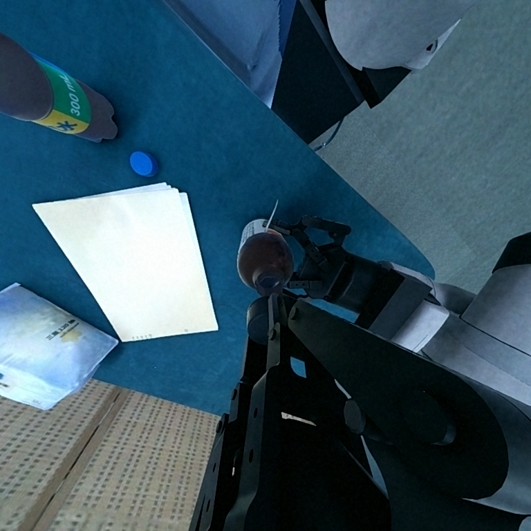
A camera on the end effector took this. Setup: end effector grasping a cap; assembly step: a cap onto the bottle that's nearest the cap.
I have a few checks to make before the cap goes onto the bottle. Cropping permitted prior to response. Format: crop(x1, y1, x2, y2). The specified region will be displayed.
crop(210, 230, 310, 330)
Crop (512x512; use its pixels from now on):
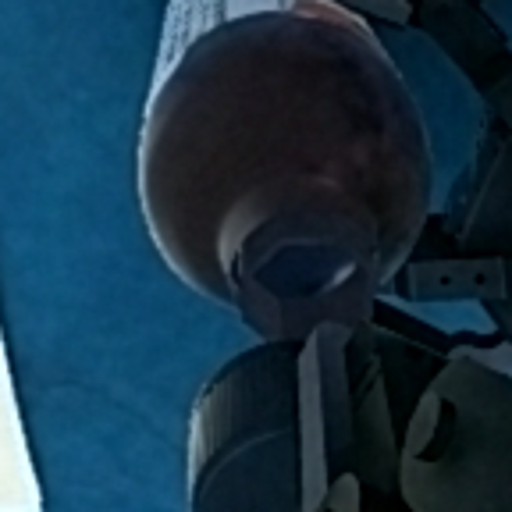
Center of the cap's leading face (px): (291, 422)
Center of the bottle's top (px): (308, 295)
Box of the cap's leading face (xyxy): [192, 338, 389, 499]
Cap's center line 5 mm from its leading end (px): (293, 444)
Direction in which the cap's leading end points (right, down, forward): [-0.06, -0.39, 0.92]
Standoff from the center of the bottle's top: 23 mm
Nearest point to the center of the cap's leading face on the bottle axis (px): (323, 376)
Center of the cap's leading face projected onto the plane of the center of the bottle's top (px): (280, 336)
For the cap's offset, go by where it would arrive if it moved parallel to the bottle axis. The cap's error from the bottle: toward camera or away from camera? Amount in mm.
Away from camera, 7 mm.
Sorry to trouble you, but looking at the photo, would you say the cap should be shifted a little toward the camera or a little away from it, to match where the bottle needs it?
toward
